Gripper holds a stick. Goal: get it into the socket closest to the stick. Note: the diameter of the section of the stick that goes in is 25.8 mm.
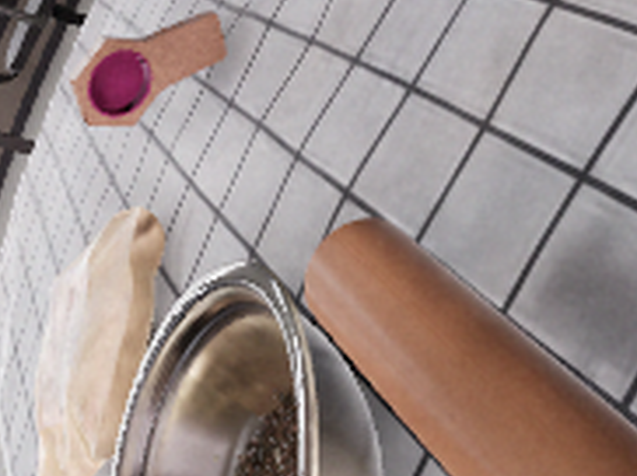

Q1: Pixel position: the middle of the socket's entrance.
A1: (120, 83)
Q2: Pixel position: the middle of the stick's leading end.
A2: (358, 273)
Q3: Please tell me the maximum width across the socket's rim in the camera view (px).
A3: 66 px
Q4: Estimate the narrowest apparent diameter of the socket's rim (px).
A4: 54 px
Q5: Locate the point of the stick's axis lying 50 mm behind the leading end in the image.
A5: (464, 378)
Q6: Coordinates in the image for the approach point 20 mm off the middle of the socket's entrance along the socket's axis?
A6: (128, 89)
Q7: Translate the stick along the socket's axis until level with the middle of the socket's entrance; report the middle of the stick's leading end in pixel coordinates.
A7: (126, 97)
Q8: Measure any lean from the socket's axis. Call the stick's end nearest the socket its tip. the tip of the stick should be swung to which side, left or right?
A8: left
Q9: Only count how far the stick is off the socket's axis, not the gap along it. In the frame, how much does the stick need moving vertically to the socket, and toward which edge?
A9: 7.2 mm, toward the top edge
